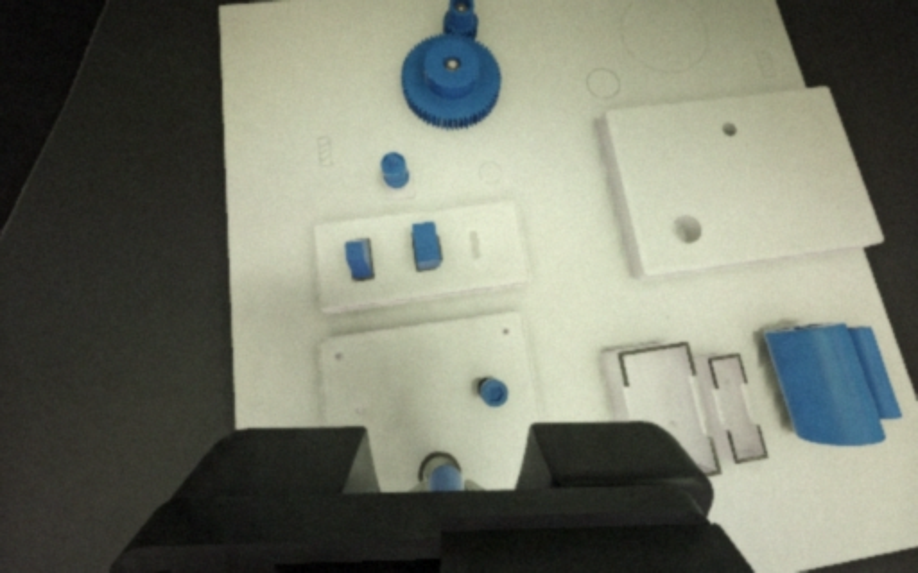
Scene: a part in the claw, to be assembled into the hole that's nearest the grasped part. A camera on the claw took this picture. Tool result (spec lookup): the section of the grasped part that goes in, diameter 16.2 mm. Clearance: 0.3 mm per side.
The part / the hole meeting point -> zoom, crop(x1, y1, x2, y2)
crop(360, 393, 540, 573)
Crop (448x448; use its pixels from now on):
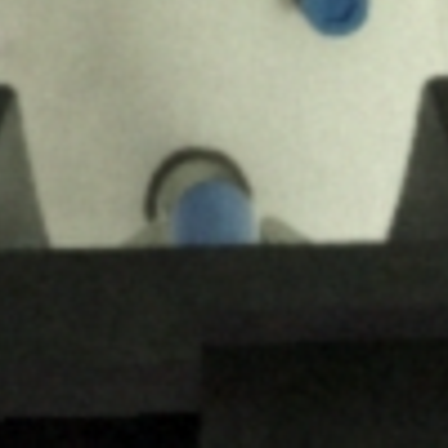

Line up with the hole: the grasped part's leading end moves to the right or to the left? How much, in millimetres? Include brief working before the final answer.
Leading end at (213, 222), hole at (199, 204)
Gap along the axis ≈ 11.0 mm
Pushed straight in, it lands at (212, 203)
Its miss has a component of 13.1 px to the right
Scale that way ≈ 4.94 px/mm
Offset = 13.1 / 4.94 = 2.7 mm
=> left, 2.7 mm

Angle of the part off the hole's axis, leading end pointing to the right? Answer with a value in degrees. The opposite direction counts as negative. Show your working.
Leading end at (213, 222)
10 mm back along its center line: (212, 242)
If it were straight, that would be at (213, 242)
The difference has a component of 0.7 px to the left
At about 5.58 px/mm, that's 0.7 / 5.58 = 0.1 mm
Its rear end leans asin(0.1 / 10) = 1° that way, so its leading end points to the right
=> 1

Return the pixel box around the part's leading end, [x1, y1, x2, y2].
[170, 178, 255, 268]

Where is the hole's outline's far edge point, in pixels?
(199, 250)

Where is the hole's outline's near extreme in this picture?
(198, 159)

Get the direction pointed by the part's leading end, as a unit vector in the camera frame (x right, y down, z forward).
[-0.04, 0.18, 0.98]

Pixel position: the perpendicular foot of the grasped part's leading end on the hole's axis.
(199, 224)
